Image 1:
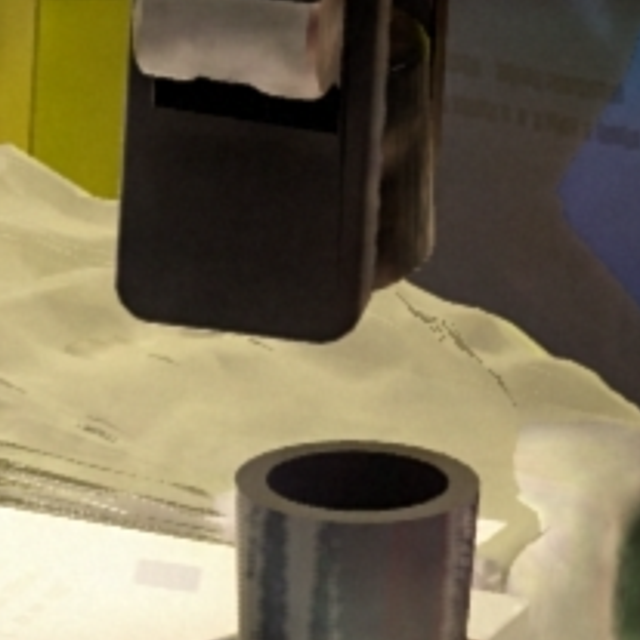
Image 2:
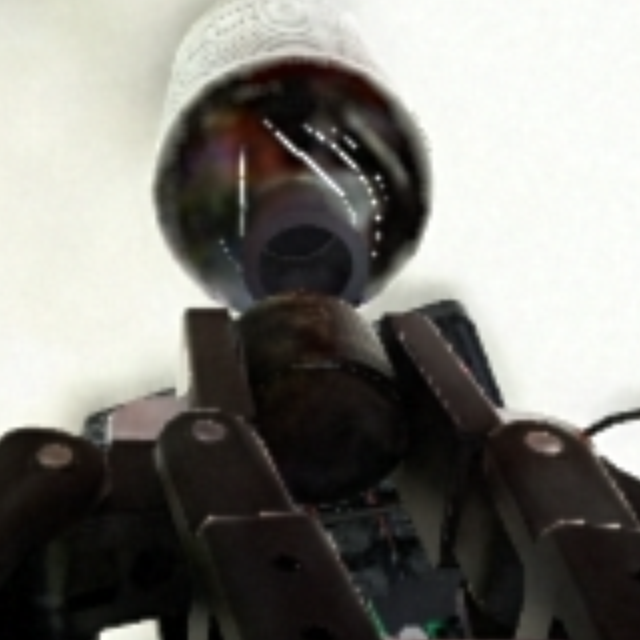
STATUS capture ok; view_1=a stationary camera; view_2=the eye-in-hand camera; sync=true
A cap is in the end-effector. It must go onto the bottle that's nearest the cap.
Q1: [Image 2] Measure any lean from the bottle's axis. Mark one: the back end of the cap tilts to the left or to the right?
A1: right
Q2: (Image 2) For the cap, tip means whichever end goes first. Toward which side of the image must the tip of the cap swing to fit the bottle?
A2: Right
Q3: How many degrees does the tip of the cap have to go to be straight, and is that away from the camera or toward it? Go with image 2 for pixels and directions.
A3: 3°, away from the camera
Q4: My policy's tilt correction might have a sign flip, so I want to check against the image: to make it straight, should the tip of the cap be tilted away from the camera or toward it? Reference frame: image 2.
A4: The tip should be tilted away from the camera.
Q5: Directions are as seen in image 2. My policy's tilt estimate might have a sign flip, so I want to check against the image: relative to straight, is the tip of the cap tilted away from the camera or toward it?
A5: The tip is tilted toward the camera.
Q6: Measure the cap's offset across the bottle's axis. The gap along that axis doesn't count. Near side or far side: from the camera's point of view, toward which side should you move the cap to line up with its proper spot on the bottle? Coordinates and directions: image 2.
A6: Near side
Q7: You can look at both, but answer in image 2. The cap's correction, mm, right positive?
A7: 3.9 mm
